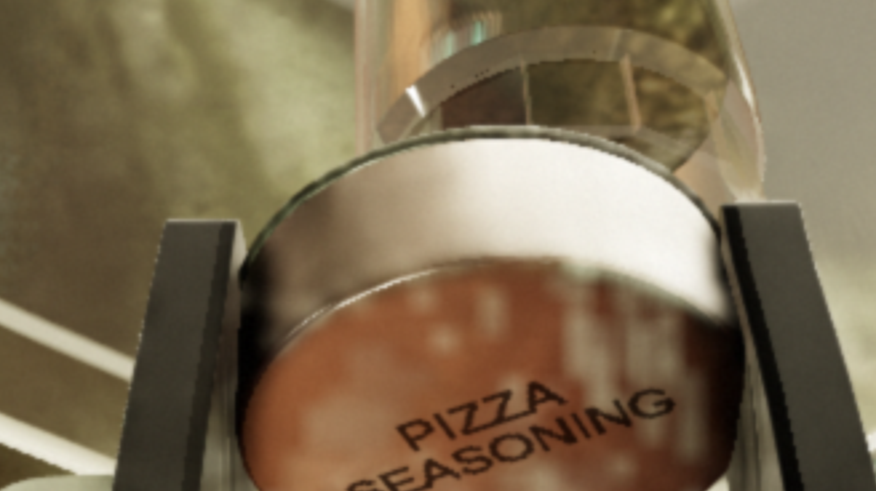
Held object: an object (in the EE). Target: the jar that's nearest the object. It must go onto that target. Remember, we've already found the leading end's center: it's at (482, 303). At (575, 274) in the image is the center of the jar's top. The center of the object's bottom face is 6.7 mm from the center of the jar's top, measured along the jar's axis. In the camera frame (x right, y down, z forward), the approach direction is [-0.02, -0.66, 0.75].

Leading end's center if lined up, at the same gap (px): (582, 327)

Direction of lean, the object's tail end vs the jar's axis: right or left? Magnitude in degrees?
1° right

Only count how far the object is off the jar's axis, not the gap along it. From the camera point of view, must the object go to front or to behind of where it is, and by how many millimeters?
To behind, 4.6 mm

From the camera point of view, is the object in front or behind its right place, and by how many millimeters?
In front, 4.6 mm
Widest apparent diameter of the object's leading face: 499 px
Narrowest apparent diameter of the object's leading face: 331 px
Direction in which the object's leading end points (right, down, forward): [-0.04, -0.67, 0.74]
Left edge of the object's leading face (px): (237, 332)

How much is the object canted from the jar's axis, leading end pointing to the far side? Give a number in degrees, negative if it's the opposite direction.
-1

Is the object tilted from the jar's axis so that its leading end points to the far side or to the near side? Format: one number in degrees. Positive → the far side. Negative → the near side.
-1
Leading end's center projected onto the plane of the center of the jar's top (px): (477, 250)
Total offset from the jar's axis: 10.0 mm
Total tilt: 1°
